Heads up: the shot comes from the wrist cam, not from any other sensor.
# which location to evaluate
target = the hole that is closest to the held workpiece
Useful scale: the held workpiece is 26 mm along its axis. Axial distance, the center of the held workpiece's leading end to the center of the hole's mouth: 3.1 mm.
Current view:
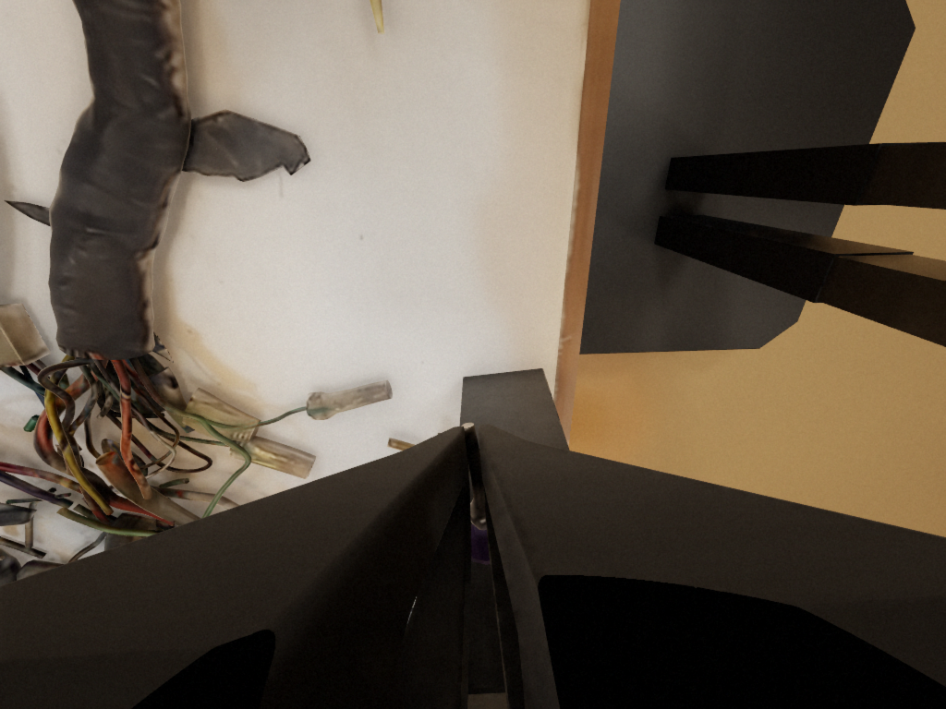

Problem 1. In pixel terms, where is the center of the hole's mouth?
[486, 540]
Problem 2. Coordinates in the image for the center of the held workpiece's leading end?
[484, 525]
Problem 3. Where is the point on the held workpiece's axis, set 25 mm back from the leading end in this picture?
[466, 431]
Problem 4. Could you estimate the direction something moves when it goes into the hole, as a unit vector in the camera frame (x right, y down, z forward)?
[0.13, 0.89, 0.45]
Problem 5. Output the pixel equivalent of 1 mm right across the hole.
4.1
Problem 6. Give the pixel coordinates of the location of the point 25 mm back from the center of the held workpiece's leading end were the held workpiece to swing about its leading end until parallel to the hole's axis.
[470, 446]
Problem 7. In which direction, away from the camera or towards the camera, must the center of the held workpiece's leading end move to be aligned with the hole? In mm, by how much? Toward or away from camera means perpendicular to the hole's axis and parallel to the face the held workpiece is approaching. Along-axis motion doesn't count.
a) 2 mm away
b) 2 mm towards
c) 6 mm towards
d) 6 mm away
b
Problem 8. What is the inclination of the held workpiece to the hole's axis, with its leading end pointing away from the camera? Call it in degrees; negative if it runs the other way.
-15
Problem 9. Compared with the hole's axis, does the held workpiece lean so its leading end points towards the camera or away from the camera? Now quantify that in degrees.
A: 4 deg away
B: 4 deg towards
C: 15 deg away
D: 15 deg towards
D
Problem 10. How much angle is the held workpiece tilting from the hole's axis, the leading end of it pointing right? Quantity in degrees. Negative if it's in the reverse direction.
0
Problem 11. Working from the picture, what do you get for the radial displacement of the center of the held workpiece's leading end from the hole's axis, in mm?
2 mm
